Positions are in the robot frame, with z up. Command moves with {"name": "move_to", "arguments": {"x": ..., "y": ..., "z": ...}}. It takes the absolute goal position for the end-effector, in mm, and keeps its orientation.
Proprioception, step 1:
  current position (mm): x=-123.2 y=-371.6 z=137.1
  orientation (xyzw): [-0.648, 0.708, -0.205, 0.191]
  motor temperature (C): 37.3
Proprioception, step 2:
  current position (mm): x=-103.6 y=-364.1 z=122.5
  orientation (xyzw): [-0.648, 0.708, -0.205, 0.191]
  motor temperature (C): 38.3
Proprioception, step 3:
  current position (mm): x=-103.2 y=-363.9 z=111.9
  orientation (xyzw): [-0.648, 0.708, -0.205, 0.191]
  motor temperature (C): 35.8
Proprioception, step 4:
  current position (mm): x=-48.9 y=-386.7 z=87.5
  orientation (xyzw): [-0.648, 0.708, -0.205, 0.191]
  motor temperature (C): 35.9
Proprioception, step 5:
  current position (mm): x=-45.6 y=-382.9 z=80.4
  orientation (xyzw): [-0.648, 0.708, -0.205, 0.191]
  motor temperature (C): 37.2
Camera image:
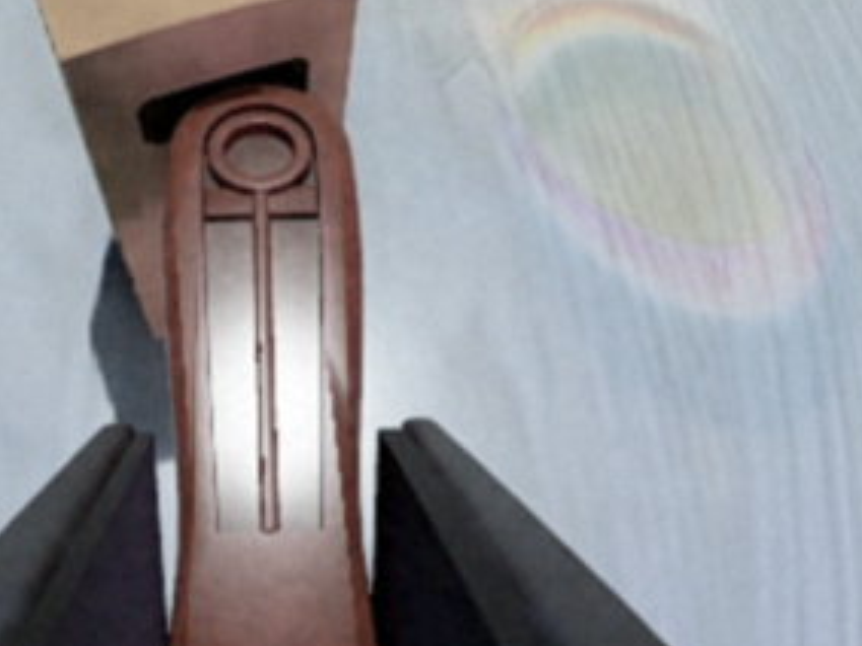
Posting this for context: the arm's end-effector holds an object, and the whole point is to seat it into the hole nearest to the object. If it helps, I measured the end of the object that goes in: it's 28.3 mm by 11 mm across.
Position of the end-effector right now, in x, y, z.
x=-45.6 y=-382.9 z=80.4
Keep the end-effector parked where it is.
{"name": "move_to", "arguments": {"x": -45.6, "y": -382.9, "z": 80.4}}
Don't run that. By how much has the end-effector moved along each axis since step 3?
x=57.6 y=-19.0 z=-31.5
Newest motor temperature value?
37.2 C
